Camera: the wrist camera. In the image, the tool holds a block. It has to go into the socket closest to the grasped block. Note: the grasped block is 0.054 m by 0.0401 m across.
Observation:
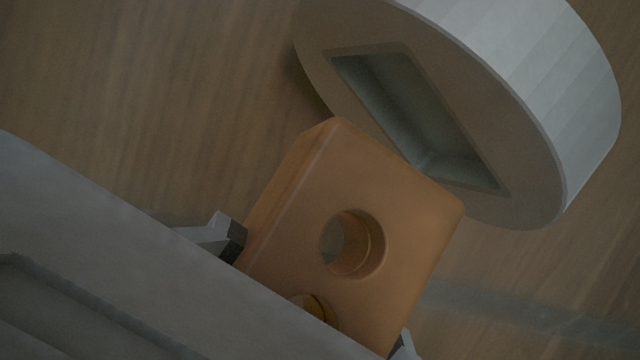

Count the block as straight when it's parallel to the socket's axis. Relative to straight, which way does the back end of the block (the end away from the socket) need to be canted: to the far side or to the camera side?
Camera side
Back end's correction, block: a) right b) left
b
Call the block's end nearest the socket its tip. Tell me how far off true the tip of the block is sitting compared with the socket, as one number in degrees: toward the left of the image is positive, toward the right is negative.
10°
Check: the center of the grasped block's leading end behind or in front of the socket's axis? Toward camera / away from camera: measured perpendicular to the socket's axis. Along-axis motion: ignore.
behind
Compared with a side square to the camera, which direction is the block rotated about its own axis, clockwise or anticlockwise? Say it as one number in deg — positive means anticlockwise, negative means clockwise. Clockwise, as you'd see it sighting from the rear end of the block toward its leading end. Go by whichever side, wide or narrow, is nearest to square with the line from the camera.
-17
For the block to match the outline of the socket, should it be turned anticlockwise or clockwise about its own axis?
clockwise
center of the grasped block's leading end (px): (381,164)
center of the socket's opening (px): (412,122)
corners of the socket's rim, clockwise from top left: (327,57), (405,50), (504,191), (418,173)
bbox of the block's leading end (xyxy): [304, 111, 470, 205]
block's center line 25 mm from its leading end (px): (345,226)
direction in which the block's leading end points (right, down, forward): [0.51, -0.84, 0.20]
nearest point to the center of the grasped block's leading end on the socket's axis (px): (384,154)
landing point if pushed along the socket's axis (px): (408,133)
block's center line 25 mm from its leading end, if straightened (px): (334,218)
